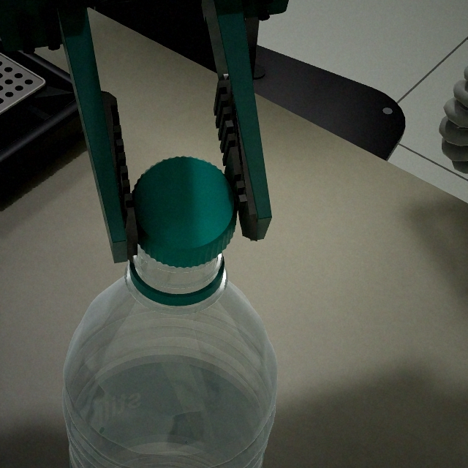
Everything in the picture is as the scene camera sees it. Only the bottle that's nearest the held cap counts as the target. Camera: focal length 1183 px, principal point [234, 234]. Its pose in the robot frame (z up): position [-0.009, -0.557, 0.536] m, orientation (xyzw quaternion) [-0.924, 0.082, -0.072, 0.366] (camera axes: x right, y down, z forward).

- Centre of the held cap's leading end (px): [183, 218]
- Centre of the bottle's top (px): [178, 236]
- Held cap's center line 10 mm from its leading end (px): [183, 205]
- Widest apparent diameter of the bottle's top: 91 px
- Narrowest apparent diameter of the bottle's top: 65 px
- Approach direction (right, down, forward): [-0.07, 0.69, 0.72]
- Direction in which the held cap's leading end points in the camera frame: [-0.06, 0.38, 0.92]
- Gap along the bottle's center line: 11 mm
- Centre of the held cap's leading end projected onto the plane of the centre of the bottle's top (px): [181, 243]
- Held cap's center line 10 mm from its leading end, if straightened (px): [184, 194]
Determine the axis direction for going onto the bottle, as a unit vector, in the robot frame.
[0.00, 0.00, -1.00]
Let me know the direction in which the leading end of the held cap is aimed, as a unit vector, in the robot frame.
[0.08, 0.35, -0.93]
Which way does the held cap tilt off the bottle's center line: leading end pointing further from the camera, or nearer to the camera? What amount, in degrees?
21° further
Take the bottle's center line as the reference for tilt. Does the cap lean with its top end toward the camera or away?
toward
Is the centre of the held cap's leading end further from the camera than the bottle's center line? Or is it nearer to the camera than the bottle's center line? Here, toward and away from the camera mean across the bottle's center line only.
Nearer
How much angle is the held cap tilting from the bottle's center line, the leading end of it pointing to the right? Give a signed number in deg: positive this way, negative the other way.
0
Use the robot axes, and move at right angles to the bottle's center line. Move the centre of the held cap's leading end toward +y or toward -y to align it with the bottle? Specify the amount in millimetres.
3 mm +y
